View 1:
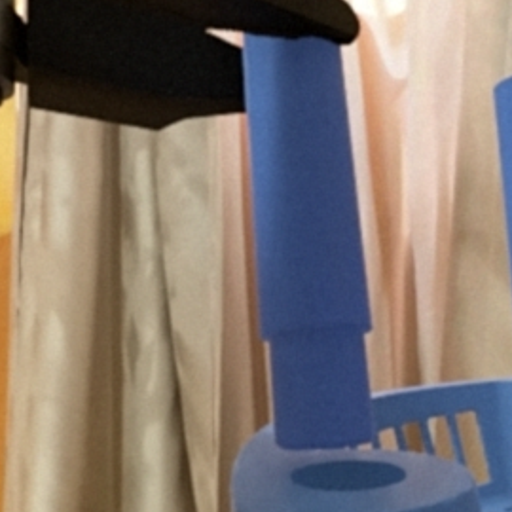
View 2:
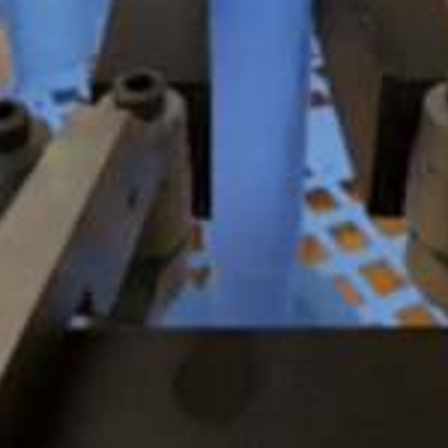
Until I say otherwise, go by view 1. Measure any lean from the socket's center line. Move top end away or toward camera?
toward
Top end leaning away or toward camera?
away
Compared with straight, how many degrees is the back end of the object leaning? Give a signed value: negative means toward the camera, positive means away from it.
+7°
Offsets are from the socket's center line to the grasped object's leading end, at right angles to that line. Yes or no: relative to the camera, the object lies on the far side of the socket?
Yes
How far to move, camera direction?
6.4 mm toward the camera.
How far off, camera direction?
6.4 mm too far from the camera.
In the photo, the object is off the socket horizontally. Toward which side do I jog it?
The right side
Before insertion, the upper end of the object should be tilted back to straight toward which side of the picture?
Right
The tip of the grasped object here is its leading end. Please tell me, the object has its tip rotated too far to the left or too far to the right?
Too far to the right.
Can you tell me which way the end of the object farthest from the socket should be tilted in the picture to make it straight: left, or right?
Right
